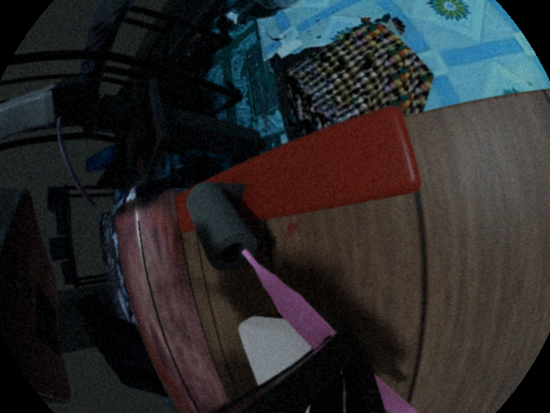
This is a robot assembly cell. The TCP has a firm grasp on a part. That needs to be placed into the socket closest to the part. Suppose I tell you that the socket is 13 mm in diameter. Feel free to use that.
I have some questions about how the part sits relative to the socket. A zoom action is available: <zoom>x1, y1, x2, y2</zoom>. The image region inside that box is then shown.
<zoom>160, 170, 300, 310</zoom>
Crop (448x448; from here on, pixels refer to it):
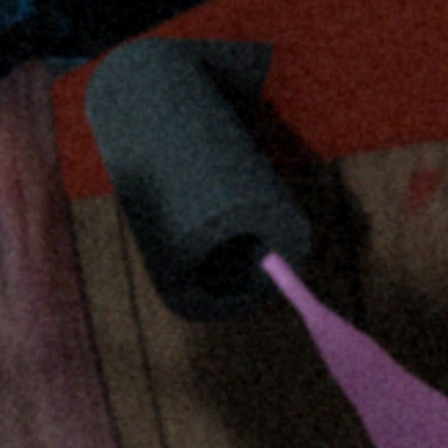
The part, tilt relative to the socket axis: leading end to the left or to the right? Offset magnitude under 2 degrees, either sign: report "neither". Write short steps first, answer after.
Leading end at (270, 259)
30 mm back along its center line: (413, 427)
If it were straight, that would be at (384, 434)
The difference has a component of 30.4 px to the right
At about 8.3 px/mm, that's 30.4 / 8.3 = 3.7 mm
Its rear end leans asin(3.7 / 30) = 7° that way, so its leading end points to the left
Answer: Left
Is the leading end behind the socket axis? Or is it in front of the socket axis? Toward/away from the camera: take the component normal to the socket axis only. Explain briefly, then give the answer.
Leading end at (270, 259), socket at (237, 266)
Gap along the axis ≈ 4.3 mm
Pushed straight in, it lands at (257, 238)
Its miss has a component of 13.6 px toward the viewer
Scale that way ≈ 4.3 px/mm
Offset = 13.6 / 4.3 = 3.2 mm
Answer: In front
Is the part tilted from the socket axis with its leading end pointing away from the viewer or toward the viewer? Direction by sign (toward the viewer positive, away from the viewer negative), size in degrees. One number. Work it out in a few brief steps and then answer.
If it were straight, the part would be seen about 53° from end-on
It's seen about 67° from end-on
Its rear end leans 67 - 53 = 14° away from the viewer, so its leading end points toward the viewer
Answer: 14
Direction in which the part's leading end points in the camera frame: [-0.64, -0.63, 0.44]
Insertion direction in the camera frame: [-0.52, -0.55, 0.66]
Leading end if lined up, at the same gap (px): (249, 287)
